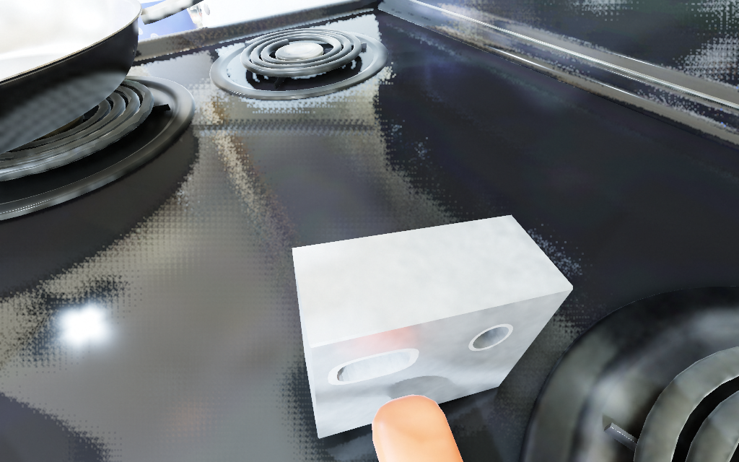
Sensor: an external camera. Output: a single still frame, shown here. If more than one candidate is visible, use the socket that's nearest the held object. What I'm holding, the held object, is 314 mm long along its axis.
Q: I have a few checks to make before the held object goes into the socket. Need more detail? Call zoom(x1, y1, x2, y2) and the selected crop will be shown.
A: zoom(290, 280, 470, 460)
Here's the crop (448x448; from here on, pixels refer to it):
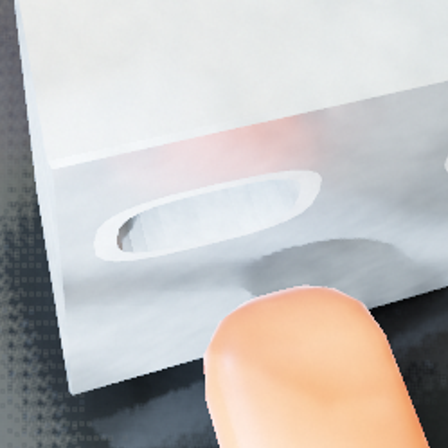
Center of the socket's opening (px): (210, 216)
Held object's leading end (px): (274, 300)
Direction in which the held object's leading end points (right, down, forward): [-0.28, -0.66, 0.70]
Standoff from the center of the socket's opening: 7 mm
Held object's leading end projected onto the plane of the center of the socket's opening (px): (251, 233)

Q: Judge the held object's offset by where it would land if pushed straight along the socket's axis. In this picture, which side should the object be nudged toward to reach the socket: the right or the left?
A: It should be nudged toward the left.

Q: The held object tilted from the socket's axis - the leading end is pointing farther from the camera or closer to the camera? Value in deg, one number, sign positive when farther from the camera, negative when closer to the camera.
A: +1.3

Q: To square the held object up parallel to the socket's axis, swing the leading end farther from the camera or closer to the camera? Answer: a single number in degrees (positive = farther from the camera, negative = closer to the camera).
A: -1.3

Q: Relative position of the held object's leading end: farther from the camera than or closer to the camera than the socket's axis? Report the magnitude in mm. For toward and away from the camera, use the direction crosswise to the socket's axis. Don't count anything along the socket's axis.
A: Farther, 7 mm

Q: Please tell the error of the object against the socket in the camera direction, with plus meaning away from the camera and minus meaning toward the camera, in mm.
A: +7 mm
